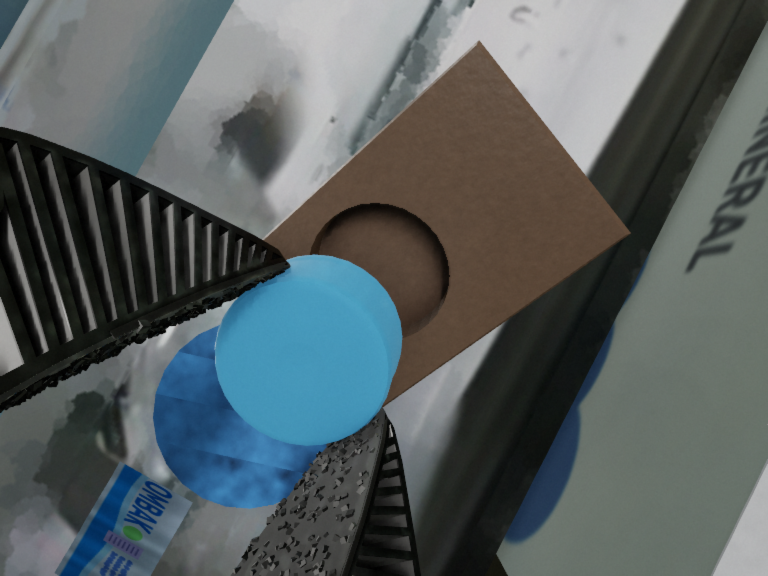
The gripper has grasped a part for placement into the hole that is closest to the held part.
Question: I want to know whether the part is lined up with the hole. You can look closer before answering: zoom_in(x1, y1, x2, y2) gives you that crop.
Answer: zoom_in(200, 140, 560, 500)
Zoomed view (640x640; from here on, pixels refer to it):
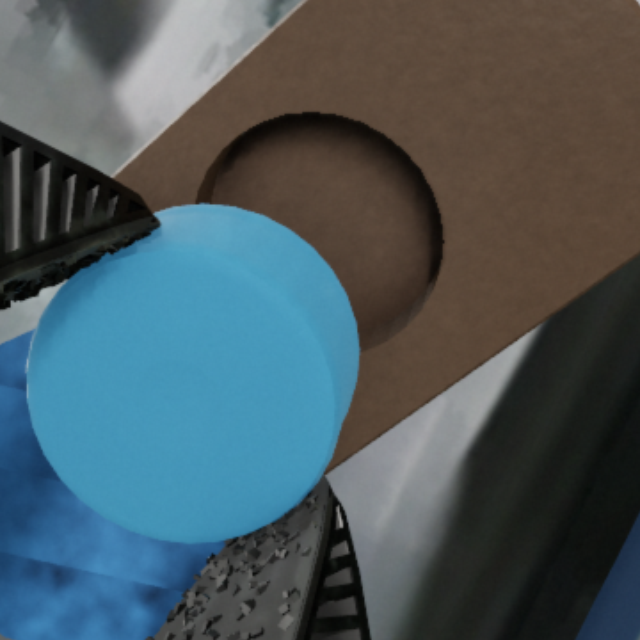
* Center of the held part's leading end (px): [212, 348]
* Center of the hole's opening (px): [315, 239]
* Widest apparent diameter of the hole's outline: 255 px
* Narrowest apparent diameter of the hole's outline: 238 px
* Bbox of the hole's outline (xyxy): [193, 112, 442, 357]
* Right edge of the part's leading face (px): [359, 355]
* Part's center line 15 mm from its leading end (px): [180, 400]
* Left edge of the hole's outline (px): [192, 232]
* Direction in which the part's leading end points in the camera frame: [0.11, -0.26, 0.96]
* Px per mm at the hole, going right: 6.9
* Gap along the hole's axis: 35.0 mm
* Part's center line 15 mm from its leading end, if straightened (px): [169, 406]
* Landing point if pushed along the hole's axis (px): [280, 255]
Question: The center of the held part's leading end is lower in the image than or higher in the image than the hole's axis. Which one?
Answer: Lower
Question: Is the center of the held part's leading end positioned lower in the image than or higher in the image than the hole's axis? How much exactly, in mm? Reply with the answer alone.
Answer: Lower, 2.8 mm
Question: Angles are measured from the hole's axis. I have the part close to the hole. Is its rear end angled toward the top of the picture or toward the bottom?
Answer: Top
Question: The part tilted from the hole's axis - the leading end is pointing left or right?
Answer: Left
